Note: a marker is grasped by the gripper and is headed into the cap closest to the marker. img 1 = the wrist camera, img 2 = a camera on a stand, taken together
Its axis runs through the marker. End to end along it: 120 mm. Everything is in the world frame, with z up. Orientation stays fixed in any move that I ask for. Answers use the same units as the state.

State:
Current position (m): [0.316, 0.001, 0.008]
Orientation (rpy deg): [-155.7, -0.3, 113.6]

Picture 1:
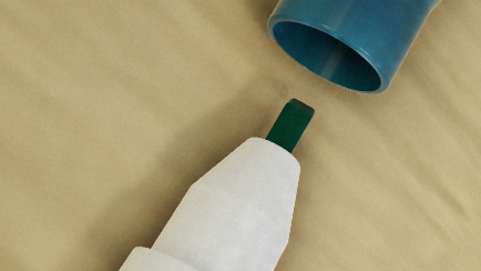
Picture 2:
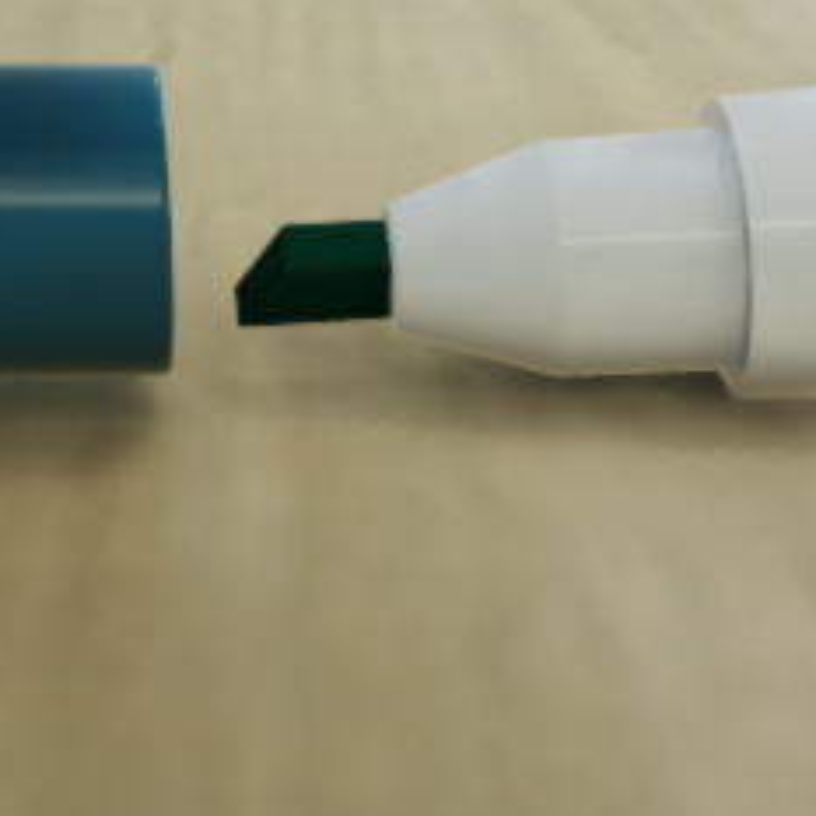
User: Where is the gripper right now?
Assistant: [0.316, 0.001, 0.008]
